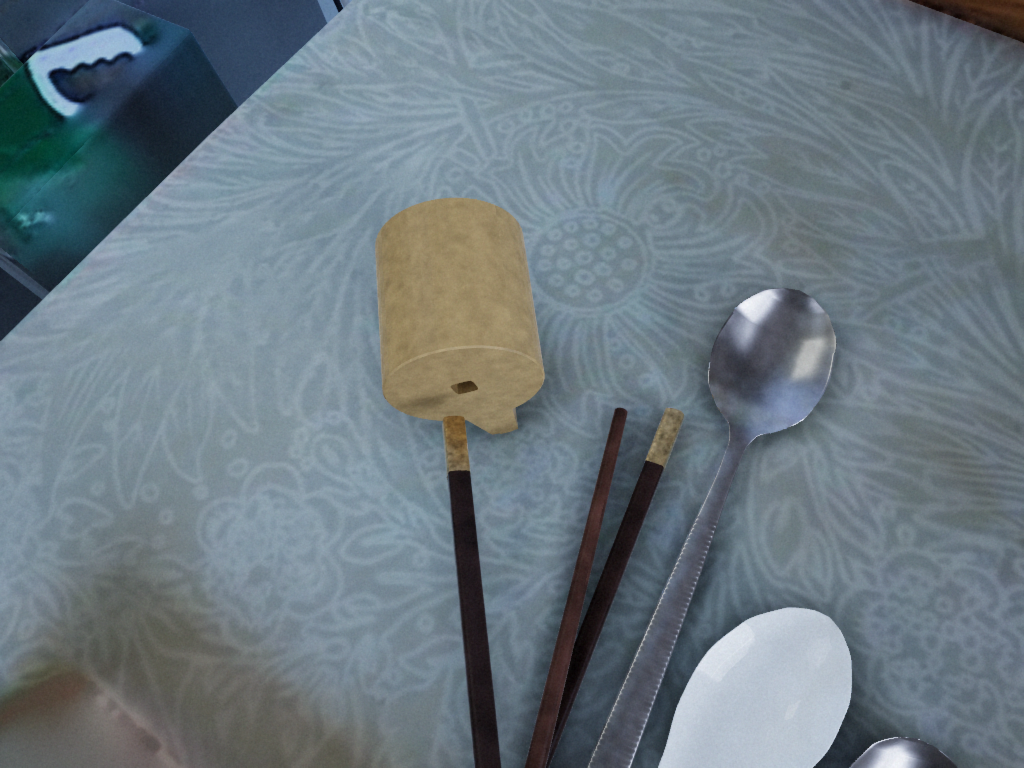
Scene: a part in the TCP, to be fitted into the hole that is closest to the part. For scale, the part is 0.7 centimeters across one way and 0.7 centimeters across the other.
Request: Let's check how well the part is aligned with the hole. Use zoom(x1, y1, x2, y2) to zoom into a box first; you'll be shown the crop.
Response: zoom(370, 340, 540, 510)
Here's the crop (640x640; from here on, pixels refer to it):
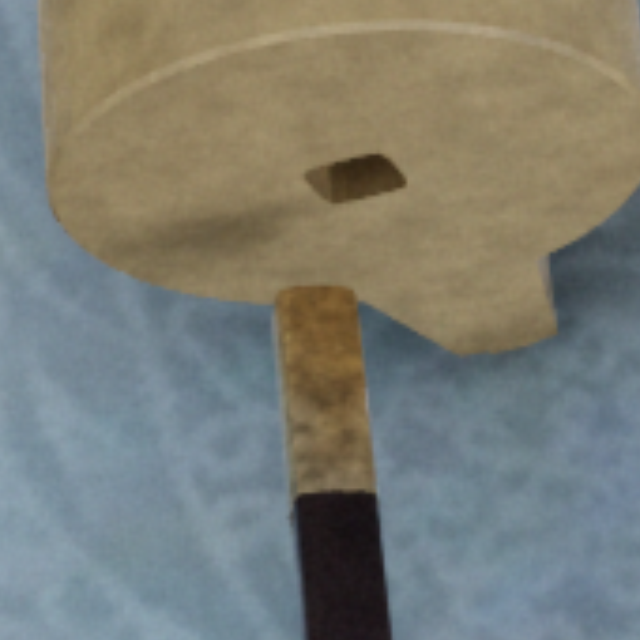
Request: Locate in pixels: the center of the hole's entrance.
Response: (355,179)
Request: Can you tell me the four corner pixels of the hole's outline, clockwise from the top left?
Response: (297,172), (382,150), (412,186), (329,206)
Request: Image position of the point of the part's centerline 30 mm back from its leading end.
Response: (342,599)
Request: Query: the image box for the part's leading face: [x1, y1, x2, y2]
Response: [269, 277, 357, 330]
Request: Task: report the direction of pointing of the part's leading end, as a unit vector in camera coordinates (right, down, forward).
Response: [-0.13, -0.75, 0.65]
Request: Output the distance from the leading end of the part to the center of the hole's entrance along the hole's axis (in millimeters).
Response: 9.9 mm
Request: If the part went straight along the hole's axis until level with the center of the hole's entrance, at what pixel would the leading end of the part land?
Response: (303,200)
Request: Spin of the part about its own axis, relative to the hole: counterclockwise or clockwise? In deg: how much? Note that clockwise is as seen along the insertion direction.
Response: clockwise, 26 degrees
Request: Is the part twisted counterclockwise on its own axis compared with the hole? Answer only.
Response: no
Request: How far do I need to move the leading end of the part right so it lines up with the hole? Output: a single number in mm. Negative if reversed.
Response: +4.6
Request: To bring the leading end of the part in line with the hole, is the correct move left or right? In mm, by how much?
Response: right, 4.6 mm
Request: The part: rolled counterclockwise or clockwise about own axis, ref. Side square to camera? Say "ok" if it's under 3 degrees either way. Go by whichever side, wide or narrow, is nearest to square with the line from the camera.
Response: clockwise
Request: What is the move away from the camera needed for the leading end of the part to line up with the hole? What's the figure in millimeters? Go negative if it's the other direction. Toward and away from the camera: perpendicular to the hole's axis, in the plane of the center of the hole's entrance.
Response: -3.1
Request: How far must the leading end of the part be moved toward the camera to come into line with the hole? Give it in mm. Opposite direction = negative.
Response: +3.1
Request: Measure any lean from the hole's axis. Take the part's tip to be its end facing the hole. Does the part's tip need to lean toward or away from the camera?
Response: It needs to lean toward the camera.
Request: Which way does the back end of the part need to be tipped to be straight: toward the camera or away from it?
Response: The back end needs to be tipped away from the camera.
